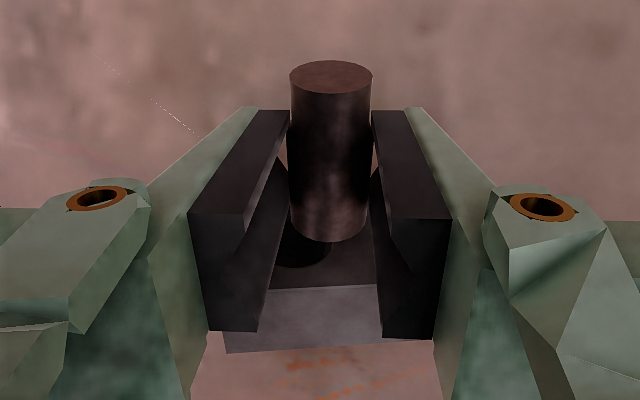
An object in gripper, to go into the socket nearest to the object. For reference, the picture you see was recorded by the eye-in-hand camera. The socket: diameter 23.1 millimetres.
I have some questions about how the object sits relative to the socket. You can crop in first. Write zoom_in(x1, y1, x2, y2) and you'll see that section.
zoom_in(210, 60, 510, 360)
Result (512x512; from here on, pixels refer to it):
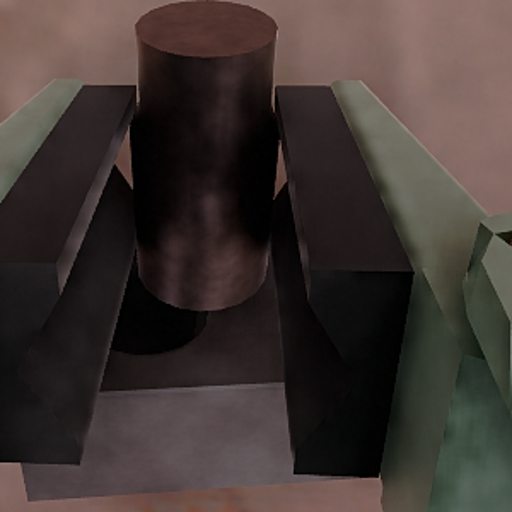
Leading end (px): (202,264)
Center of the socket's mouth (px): (142,297)
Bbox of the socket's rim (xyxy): [71, 248, 214, 355]
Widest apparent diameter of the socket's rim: 143 px
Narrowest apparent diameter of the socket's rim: 106 px
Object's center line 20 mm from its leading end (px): (204,154)
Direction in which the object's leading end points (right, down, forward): [0.00, 0.77, 0.64]
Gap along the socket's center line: 9.0 mm
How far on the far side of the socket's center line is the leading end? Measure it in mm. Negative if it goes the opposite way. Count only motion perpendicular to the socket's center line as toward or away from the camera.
-0.4
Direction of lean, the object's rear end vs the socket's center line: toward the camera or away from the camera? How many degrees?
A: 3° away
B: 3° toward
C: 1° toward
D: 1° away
A
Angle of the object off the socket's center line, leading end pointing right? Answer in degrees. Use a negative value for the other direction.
4
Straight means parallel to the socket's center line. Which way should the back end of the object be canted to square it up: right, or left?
It should be canted right.
